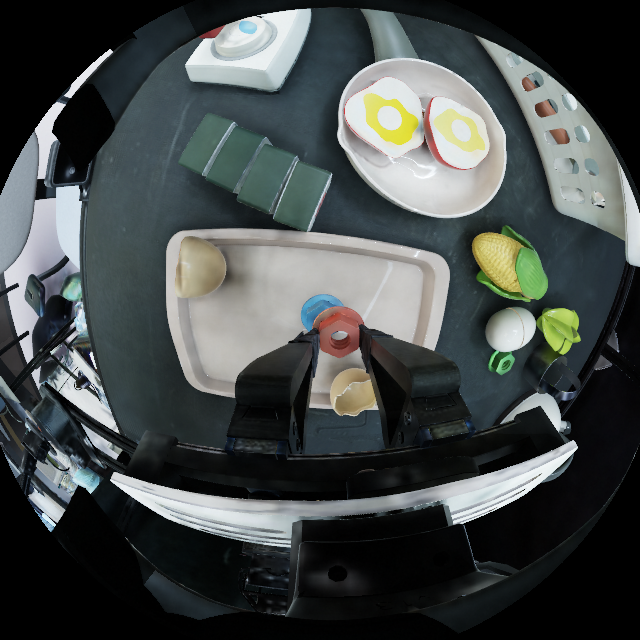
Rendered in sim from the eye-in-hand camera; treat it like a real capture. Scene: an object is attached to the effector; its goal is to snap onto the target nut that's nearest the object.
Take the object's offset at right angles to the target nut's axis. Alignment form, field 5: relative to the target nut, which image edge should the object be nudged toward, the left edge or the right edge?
Left edge
